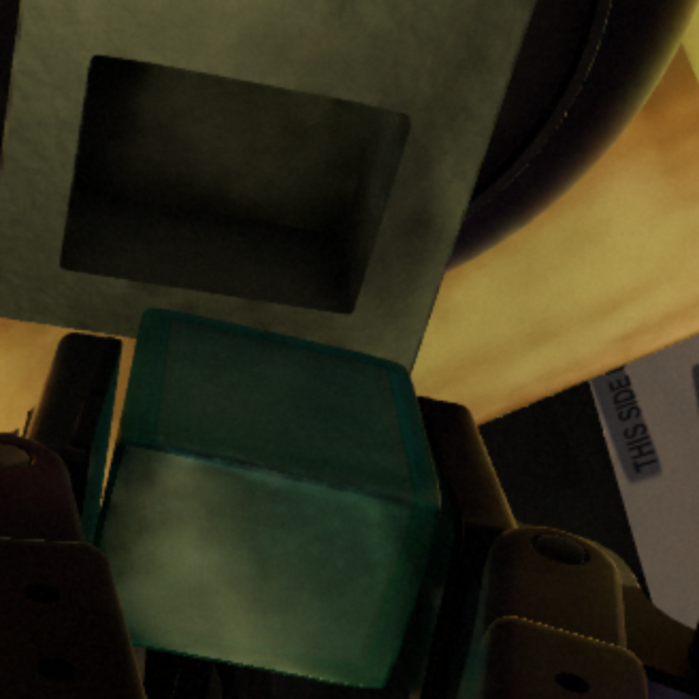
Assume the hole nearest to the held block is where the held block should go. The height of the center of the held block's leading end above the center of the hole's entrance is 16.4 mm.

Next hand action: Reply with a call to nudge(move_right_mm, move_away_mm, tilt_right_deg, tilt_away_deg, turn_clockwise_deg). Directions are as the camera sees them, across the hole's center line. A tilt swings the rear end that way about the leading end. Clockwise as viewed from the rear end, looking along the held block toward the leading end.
nudge(-2.4, -23.3, 0, 14, -2)
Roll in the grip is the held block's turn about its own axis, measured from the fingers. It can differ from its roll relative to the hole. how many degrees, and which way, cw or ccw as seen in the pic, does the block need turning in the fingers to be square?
2° ccw
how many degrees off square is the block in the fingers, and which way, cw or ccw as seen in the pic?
2° cw
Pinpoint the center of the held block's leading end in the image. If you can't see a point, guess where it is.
(254, 421)
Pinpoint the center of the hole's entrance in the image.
(230, 192)
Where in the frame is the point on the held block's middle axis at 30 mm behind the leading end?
(258, 547)
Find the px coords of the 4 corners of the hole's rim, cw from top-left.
(91, 52), (415, 111), (353, 316), (56, 268)
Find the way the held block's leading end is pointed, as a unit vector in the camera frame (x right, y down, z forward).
[-0.02, -0.34, 0.94]
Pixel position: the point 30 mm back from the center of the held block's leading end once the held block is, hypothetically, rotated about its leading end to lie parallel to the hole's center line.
(260, 601)
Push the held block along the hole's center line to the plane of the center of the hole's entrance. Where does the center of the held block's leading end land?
(252, 343)
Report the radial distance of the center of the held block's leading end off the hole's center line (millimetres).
23.4 mm
